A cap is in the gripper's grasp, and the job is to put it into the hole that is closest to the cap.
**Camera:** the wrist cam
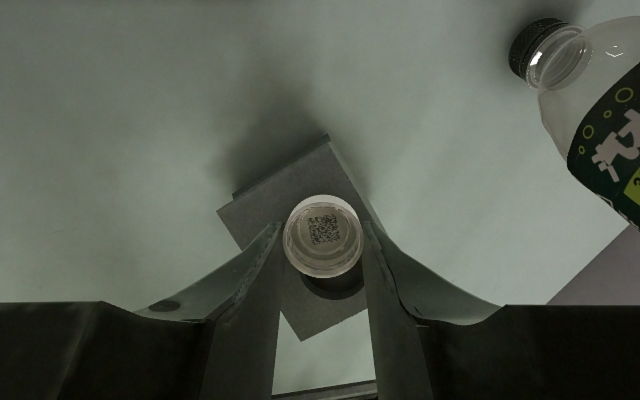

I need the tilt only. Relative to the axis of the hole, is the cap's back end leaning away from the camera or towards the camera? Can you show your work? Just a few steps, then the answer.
If it were straight, the cap would be seen about 16° from end-on
It's seen about 20° from end-on
Its back end leans 20 - 16 = 4° away from the camera, so its leading end points towards the camera
=> Away
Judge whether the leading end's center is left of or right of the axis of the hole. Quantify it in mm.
Left, 7.4 mm
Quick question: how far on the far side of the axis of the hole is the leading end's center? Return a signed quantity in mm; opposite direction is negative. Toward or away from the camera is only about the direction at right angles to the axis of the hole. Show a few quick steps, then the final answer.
Leading end at (323,228), hole at (334,266)
Gap along the axis ≈ 18.9 mm
Pushed straight in, it lands at (326,217)
Its miss has a component of 46.8 px towards the camera
Scale that way ≈ 2.08 px/mm
Offset = 46.8 / 2.08 = 22.5 mm
=> -22.5
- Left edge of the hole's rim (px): (298,259)
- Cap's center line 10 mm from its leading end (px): (323,237)
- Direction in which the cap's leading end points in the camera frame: [0.03, -0.26, 0.96]
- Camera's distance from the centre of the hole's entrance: 18.0 cm
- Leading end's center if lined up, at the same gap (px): (331,282)
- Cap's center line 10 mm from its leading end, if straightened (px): (321,235)
